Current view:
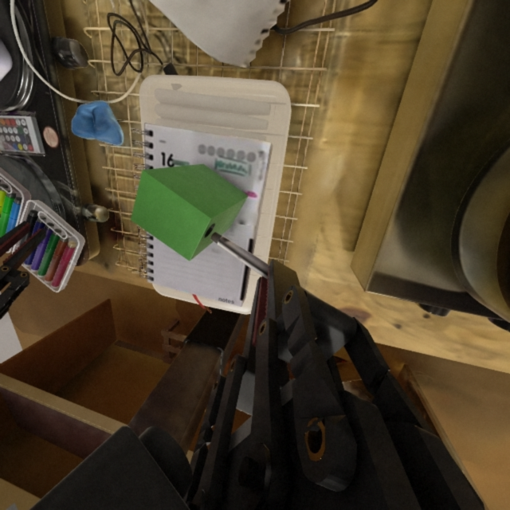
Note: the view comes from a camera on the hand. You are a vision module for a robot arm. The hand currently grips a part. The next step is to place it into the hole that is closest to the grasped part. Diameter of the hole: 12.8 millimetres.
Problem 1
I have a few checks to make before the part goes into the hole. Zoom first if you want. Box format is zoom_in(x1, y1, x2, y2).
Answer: zoom_in(180, 190, 280, 290)
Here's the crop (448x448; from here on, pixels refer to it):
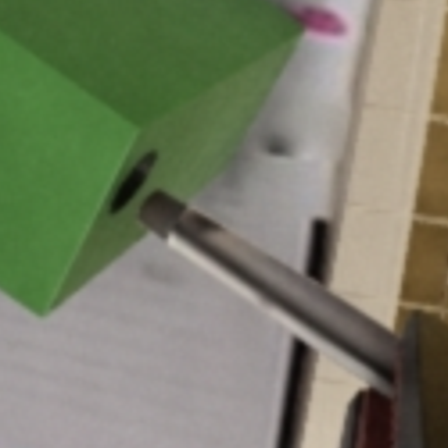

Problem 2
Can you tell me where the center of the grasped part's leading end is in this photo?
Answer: [146, 203]

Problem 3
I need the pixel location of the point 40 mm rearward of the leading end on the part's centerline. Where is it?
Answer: [330, 325]

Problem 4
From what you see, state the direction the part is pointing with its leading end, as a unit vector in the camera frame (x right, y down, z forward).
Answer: [-0.83, -0.55, 0.00]

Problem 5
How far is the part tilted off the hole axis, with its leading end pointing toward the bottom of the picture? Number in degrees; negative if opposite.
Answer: 2

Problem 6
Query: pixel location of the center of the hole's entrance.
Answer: [133, 182]

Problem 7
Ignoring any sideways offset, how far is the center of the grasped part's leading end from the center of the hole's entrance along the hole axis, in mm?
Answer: 5.5 mm

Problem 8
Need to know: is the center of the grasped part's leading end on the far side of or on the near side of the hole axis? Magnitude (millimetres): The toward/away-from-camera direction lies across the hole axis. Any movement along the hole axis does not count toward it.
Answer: Hard to tell from this view: probably between 15.0 mm to the near side and 2.0 mm to the near side. A closer look or another angle would help.

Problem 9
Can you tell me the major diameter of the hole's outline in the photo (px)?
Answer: 68 px

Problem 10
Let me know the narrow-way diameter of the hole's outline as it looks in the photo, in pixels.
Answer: 16 px
